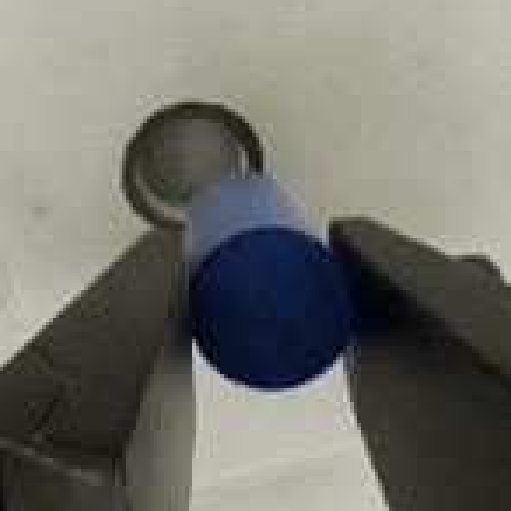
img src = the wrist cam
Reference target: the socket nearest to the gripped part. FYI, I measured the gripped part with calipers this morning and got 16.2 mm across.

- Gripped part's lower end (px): [240, 223]
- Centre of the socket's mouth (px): [192, 171]
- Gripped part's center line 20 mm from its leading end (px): [250, 250]
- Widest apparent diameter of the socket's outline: 111 px
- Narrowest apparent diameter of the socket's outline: 105 px
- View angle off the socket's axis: 17°
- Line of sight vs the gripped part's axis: 10°
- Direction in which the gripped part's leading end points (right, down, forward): [0.02, -0.09, 1.00]
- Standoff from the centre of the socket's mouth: 9.1 mm
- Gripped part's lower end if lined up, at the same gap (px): [197, 189]
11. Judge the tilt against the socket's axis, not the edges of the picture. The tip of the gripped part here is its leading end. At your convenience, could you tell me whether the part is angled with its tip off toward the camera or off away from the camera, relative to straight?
Away
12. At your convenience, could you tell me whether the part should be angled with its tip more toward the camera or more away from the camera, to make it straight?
Toward
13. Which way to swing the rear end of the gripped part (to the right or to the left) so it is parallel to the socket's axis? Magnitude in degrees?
0°
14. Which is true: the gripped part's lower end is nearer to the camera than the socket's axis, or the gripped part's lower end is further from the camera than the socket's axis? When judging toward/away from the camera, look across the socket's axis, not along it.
Further
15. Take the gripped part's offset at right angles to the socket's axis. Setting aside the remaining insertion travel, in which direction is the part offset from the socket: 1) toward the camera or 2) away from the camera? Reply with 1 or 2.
2
